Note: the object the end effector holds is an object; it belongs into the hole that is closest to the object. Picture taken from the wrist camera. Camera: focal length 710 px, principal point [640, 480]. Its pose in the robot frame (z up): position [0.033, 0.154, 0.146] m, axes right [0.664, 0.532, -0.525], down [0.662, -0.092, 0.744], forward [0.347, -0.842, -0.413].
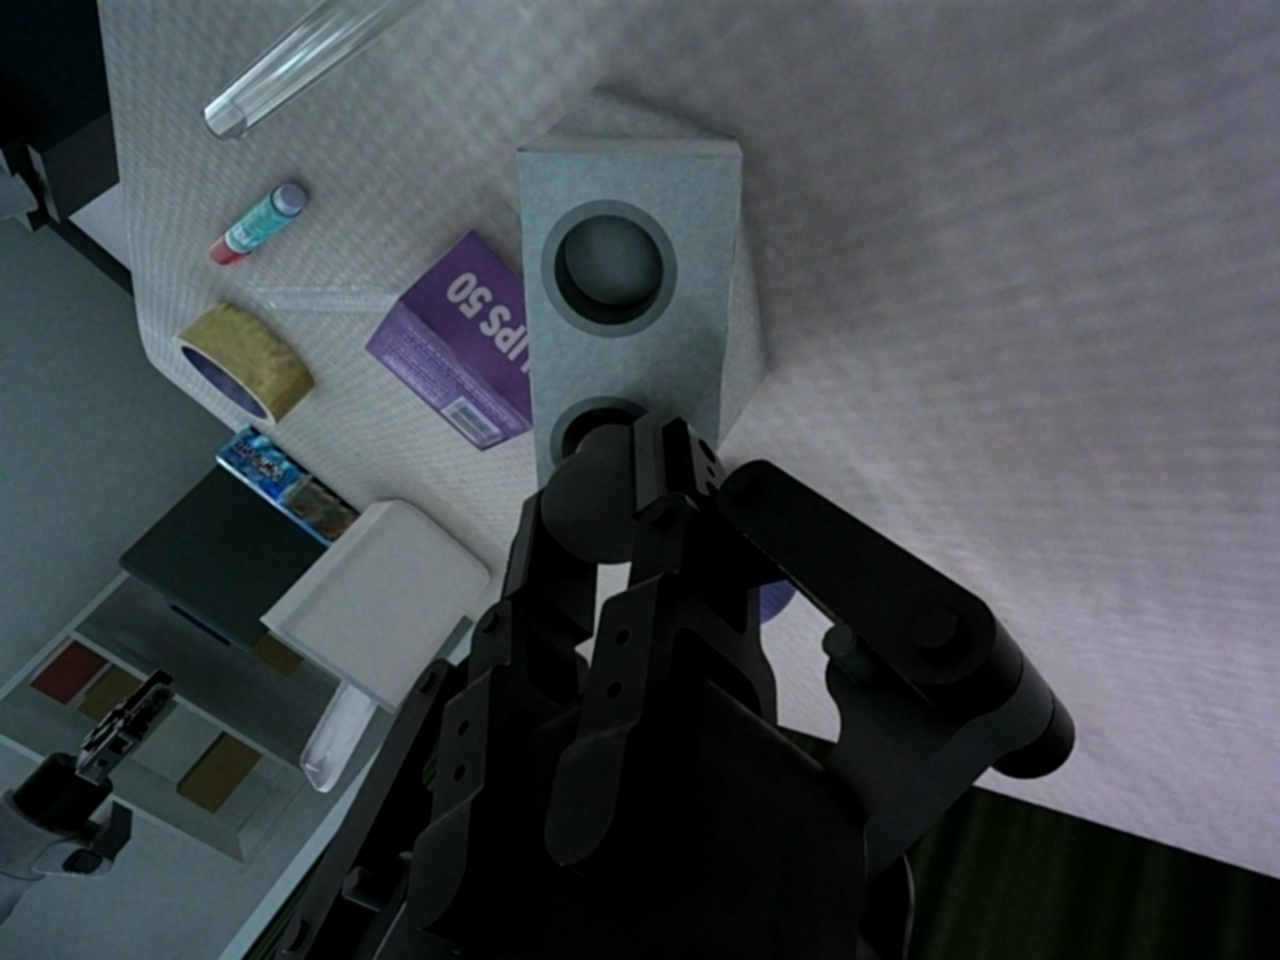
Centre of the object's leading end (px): [616, 458]
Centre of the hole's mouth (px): [608, 450]
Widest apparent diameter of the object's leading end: 80 px
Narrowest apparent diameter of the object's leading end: 69 px
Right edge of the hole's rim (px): [655, 460]
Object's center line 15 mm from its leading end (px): [610, 487]
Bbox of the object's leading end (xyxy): [577, 422, 656, 492]
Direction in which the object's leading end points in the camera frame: [0.07, -0.51, 0.86]
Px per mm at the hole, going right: 3.7
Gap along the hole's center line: 3.0 mm
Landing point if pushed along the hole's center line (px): [617, 452]

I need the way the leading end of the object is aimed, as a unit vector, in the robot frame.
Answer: [0.01, -0.64, -0.77]

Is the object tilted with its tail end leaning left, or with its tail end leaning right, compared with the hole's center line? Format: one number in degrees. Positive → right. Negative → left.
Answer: -0.4

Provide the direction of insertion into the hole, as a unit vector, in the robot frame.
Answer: [0.00, -0.64, -0.77]

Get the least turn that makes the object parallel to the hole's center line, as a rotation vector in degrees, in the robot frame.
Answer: [0, 0, 0]

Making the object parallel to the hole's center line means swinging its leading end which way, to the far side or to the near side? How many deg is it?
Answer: 0.5° to the near side
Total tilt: 0.6°
